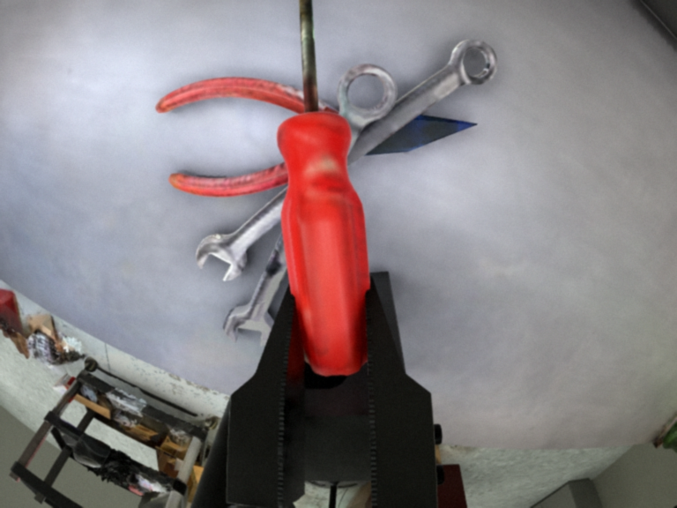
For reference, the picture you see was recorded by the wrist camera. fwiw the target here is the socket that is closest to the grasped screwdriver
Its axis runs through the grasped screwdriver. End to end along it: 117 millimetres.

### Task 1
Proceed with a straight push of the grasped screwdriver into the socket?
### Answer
Not yet. Tilt the grasped screwdriver's tail end 3° to the left and 12° toward the viewer, pivoting on its leading end. Move the grasped screwdriver 5.3 mm to the left and 12.9 mm away from the viewer. Then guide it straight in.
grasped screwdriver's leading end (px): [339, 364]
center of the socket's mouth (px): [322, 365]
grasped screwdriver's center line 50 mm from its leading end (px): [319, 187]
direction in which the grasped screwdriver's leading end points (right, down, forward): [0.10, 0.97, 0.22]
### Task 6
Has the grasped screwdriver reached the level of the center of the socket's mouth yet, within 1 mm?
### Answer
no
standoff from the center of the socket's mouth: 11.9 mm
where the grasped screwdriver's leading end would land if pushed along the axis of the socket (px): [343, 390]
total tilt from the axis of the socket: 13°
